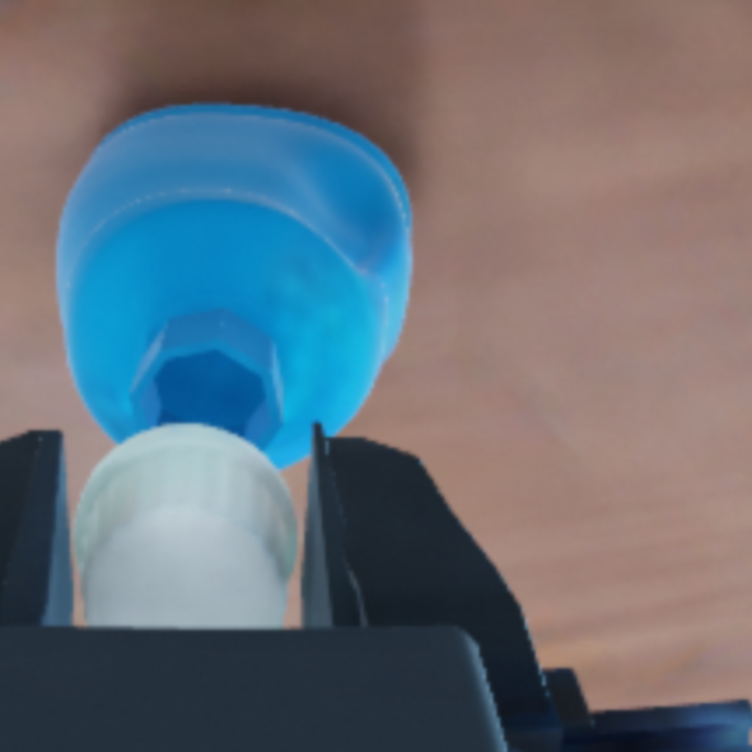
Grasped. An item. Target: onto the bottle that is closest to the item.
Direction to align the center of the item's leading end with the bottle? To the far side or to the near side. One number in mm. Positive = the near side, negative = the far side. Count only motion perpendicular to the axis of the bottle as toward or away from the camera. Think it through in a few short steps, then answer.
Leading end at (186, 527), bottle at (205, 411)
Gap along the axis ≈ 20.1 mm
Pushed straight on, it lands at (198, 453)
Its miss has a component of 42.5 px to the far side
Scale that way ≈ 6.8 px/mm
Offset = 42.5 / 6.8 = 6.2 mm
Answer: 6.2

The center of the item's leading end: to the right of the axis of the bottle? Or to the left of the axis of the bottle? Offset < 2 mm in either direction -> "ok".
ok

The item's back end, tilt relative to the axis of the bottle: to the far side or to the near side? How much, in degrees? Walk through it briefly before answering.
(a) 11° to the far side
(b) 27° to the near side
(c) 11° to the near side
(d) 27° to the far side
Leading end at (186, 527)
20 mm back along its center line: (184, 589)
If it were straight, that would be at (170, 621)
The difference has a component of 31.5 px to the near side
At about 8.04 px/mm, that's 31.5 / 8.04 = 3.9 mm
Its back end leans asin(3.9 / 20) = 11° that way, so its leading end points to the far side
Answer: c

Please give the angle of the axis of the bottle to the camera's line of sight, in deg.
24°

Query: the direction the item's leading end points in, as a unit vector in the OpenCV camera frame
[-0.04, -0.20, 0.98]
